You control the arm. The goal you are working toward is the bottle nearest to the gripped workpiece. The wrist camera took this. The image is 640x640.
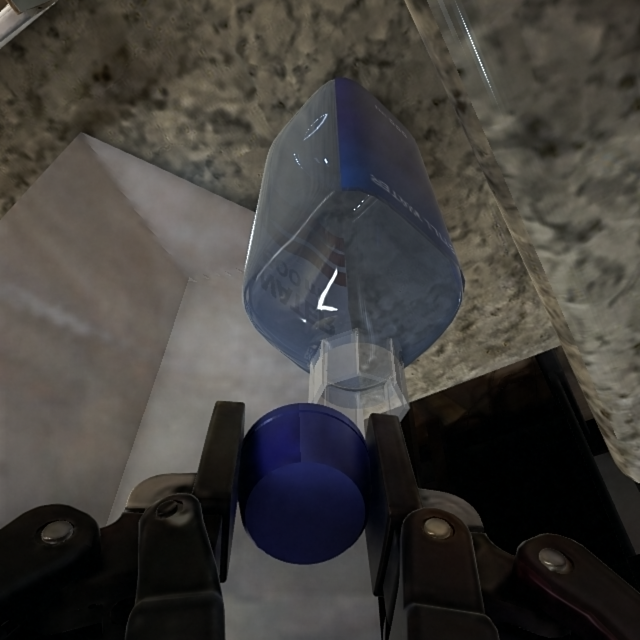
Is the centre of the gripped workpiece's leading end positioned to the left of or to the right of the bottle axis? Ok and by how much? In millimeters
Left, 13.8 mm
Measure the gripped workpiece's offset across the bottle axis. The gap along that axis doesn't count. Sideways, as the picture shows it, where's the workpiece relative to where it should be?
Too far left
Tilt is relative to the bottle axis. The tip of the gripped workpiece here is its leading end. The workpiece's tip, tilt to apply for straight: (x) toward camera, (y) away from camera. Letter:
x
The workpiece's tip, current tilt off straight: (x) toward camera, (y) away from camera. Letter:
y
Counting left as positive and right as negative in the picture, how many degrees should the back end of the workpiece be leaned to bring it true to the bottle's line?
3.5°
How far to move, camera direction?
2.9 mm toward the camera.
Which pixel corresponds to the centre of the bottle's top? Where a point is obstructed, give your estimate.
(359, 408)
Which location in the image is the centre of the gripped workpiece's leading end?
(303, 460)
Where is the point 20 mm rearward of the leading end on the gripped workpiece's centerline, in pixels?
(305, 510)
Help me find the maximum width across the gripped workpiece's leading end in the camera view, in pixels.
130 px
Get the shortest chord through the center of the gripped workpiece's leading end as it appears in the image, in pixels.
114 px
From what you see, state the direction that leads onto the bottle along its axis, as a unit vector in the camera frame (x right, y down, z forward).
[0.02, -0.62, 0.79]
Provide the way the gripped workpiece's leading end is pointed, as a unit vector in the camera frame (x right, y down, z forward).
[-0.04, -0.30, 0.95]
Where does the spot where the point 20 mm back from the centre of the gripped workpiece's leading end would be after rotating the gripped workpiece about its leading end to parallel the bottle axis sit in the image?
(300, 534)
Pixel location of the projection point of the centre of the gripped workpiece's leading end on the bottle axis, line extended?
(361, 453)
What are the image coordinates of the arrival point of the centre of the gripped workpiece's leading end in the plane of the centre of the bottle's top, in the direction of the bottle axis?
(306, 415)
